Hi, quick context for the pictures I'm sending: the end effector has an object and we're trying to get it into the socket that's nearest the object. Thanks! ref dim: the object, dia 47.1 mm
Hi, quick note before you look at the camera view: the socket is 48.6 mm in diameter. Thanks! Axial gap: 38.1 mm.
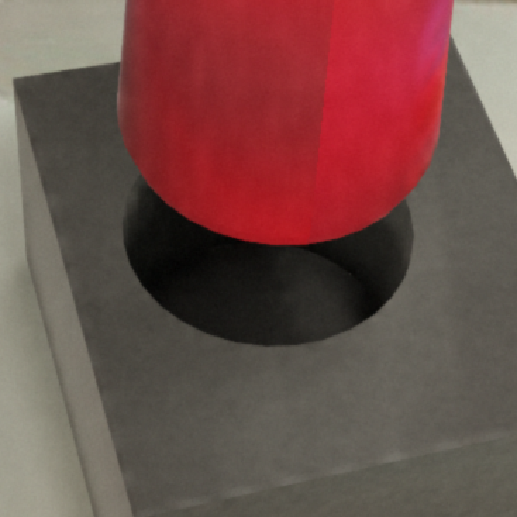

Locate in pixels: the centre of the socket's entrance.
(269, 227)

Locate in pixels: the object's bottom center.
(278, 129)

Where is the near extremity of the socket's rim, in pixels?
(259, 345)

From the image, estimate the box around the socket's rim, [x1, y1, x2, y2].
[123, 119, 412, 345]

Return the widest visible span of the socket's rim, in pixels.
290 px

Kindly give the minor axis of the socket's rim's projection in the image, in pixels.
224 px

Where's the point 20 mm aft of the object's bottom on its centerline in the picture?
(287, 32)

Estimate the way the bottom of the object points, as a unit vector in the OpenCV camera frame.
[-0.12, 0.61, 0.78]

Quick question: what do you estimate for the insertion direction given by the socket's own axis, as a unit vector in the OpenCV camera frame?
[-0.11, 0.61, 0.79]

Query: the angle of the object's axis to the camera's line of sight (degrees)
43°

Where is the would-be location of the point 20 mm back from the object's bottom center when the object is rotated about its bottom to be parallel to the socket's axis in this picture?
(286, 33)

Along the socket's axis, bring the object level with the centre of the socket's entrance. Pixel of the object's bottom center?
(264, 284)

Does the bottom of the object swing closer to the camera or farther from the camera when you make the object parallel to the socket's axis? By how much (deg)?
Farther, 1°

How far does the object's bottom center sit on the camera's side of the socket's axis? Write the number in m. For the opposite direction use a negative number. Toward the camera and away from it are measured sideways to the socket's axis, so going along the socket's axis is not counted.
+0.0120

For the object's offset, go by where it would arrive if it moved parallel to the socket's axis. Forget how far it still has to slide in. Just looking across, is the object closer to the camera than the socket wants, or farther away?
closer

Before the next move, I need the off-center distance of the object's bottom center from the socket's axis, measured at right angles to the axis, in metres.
0.0120 m
